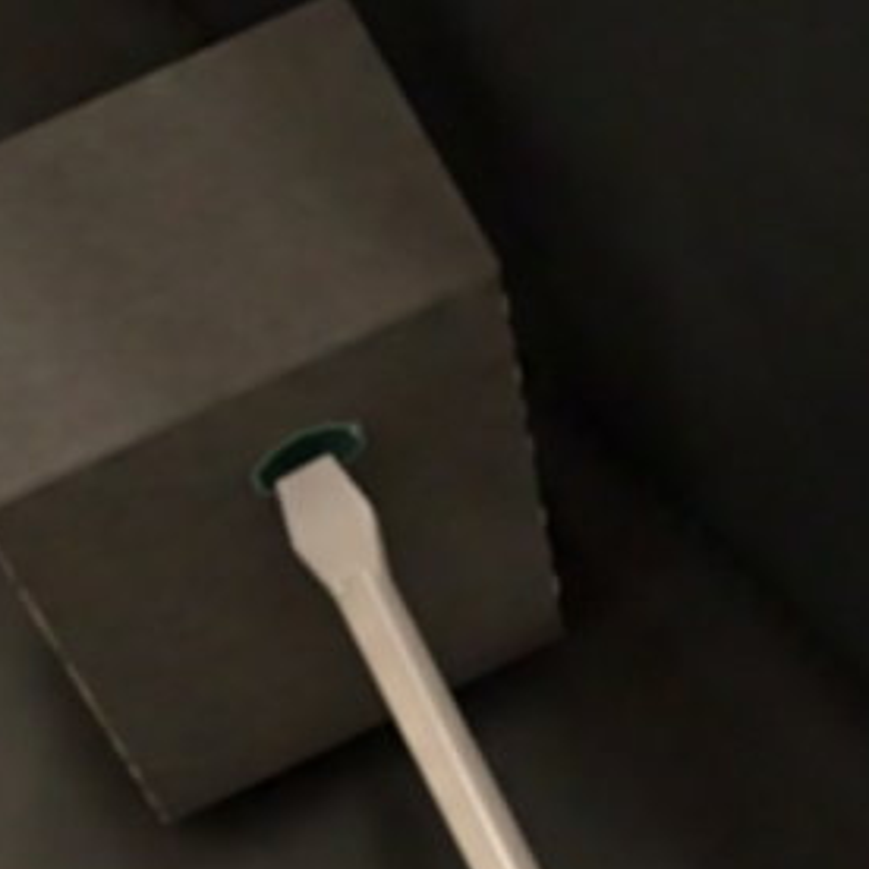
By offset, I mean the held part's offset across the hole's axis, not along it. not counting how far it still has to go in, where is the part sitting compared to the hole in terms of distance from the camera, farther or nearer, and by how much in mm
nearer, 2 mm

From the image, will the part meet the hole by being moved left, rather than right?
No

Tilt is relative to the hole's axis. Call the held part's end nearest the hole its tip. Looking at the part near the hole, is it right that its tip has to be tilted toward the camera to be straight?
Yes

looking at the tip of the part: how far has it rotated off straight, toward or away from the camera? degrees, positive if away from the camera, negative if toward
+2°

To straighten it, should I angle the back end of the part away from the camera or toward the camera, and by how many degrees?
Away from the camera, 2 degrees
